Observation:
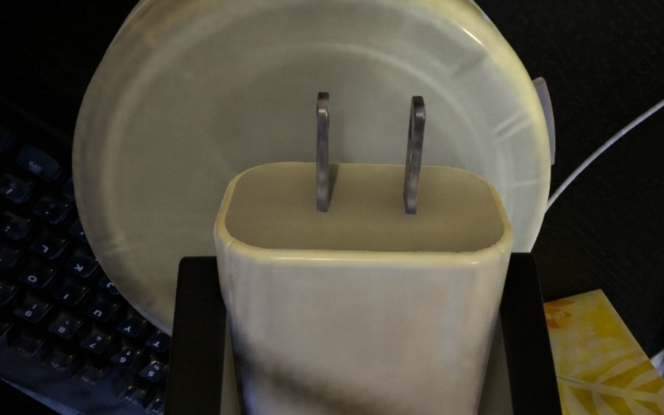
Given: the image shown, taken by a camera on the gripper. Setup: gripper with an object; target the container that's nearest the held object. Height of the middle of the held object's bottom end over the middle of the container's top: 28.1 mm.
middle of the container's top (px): [328, 213]
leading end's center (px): [361, 264]
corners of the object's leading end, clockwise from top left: [262, 156], [466, 164], [439, 350], [273, 348]
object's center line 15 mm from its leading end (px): [362, 317]
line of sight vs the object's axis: 35°
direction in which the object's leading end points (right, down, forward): [-0.06, -0.56, 0.82]
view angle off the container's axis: 31°
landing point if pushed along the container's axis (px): [348, 190]
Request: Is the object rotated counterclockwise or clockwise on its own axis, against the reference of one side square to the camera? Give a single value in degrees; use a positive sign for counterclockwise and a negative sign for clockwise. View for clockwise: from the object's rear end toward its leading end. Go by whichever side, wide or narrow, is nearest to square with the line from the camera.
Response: -3
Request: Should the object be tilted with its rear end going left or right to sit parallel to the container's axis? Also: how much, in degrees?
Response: 5° right
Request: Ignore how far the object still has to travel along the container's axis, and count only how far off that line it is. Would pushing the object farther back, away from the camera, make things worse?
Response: No
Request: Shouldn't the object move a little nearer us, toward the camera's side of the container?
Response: No
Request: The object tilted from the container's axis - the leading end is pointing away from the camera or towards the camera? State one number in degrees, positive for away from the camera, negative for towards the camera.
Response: 1
